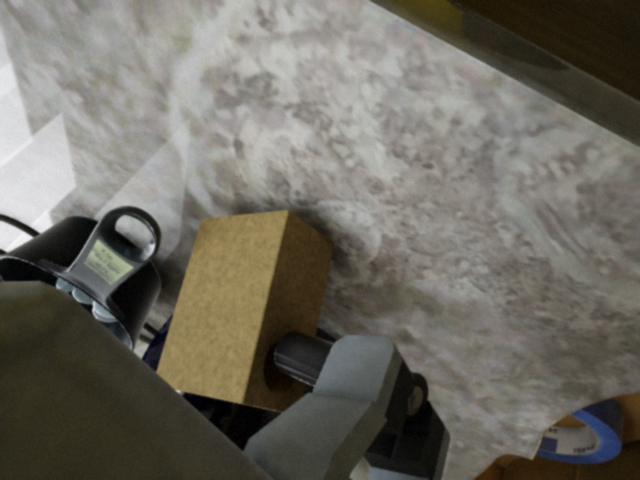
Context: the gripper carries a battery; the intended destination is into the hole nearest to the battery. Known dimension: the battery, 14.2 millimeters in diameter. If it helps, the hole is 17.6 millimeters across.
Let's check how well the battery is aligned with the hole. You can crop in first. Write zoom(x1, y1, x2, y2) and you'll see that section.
zoom(220, 260, 360, 400)
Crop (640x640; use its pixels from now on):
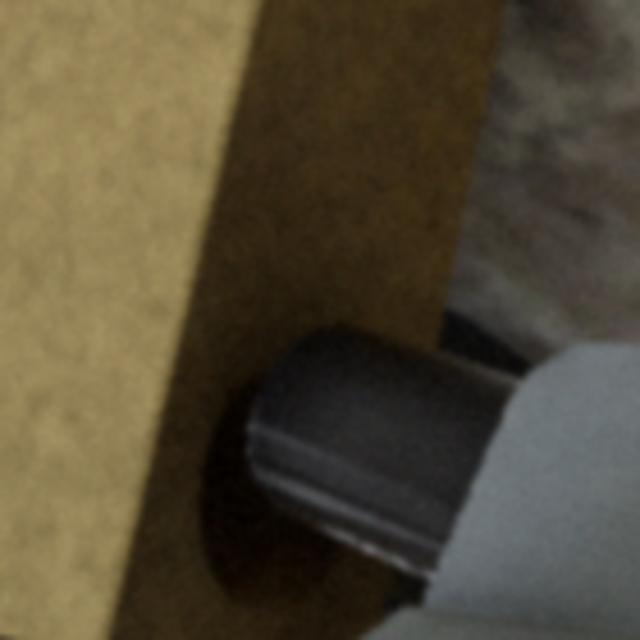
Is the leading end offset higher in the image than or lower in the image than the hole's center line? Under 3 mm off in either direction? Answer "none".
higher
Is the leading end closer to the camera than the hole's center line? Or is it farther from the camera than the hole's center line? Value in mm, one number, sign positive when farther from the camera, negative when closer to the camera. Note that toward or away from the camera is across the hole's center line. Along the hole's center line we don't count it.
0.5
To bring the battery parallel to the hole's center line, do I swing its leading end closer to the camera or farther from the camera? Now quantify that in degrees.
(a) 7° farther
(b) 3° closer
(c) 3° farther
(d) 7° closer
d
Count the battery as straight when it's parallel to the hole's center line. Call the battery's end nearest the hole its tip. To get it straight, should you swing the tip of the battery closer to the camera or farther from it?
closer
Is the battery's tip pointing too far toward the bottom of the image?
No
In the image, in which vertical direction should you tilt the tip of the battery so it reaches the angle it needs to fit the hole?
Down
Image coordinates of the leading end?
(319, 416)
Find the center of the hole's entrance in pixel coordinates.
(282, 487)
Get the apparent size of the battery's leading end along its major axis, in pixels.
203 px
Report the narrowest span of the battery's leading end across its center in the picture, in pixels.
141 px
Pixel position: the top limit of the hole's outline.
(300, 363)
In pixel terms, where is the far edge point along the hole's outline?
(359, 495)
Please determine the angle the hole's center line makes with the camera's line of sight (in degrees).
50°
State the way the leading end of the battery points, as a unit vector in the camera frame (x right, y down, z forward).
[-0.69, -0.10, 0.72]
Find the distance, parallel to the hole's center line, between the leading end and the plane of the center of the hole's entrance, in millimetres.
2.1 mm
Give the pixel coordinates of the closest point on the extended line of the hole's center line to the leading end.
(305, 490)
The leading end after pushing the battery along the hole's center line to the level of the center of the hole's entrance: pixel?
(297, 413)
